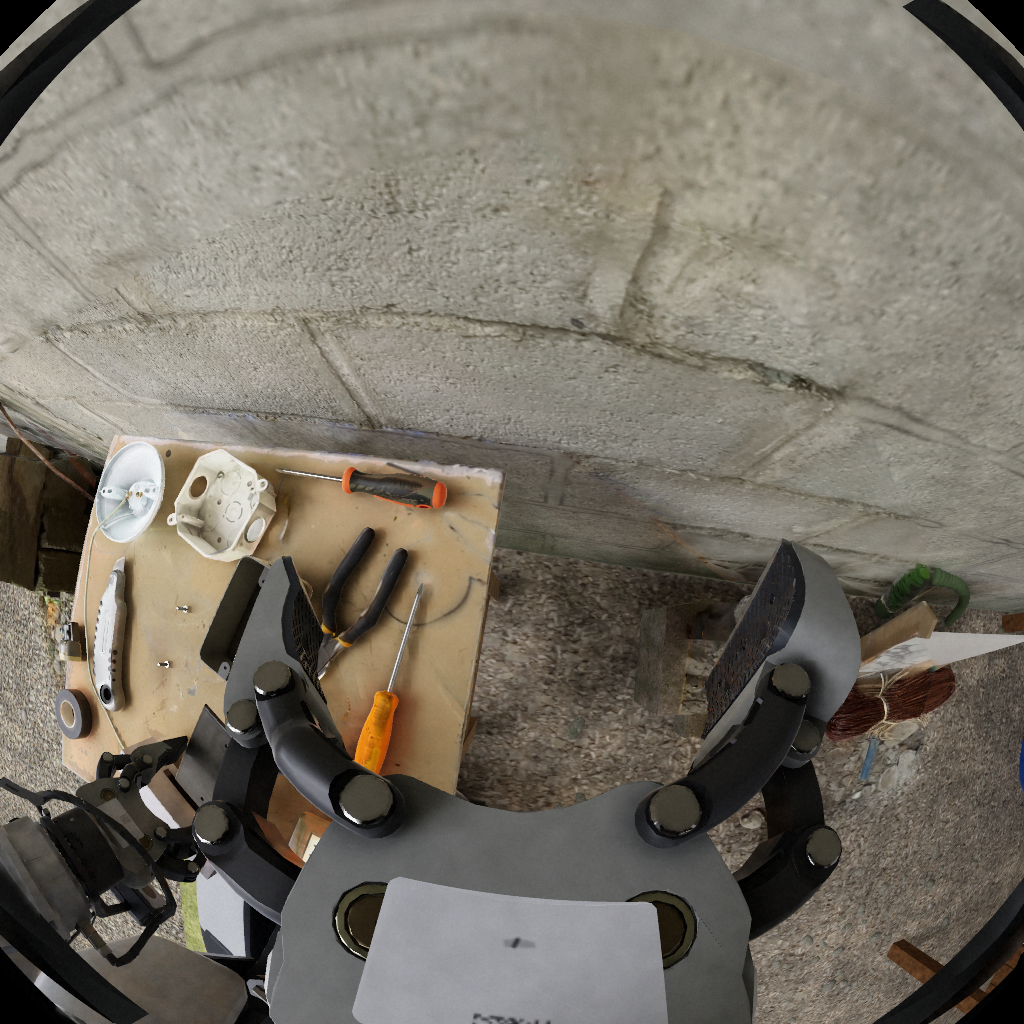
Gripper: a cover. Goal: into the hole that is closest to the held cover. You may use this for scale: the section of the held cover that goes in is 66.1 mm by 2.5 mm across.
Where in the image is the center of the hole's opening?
(193, 804)

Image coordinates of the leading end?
(199, 806)

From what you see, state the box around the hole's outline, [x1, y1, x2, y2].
[167, 773, 221, 835]

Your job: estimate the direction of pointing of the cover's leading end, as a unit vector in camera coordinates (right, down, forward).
[-0.59, 0.80, 0.09]

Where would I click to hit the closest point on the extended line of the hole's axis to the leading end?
(195, 800)

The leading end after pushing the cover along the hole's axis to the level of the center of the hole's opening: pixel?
(197, 810)

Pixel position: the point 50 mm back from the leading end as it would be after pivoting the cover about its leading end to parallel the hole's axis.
(213, 779)

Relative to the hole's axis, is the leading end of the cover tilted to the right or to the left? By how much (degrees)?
right, 1°

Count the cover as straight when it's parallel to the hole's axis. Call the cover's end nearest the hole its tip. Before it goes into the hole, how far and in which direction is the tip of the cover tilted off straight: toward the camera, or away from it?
2° toward the camera

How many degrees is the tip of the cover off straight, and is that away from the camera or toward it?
2°, toward the camera

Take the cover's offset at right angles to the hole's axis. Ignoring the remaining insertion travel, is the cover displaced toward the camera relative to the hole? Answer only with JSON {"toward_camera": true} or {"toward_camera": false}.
{"toward_camera": true}

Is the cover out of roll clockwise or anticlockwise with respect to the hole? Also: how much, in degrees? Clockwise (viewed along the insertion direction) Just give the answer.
0°

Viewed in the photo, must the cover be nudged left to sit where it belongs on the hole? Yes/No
Yes

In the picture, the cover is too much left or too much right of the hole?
Too much right
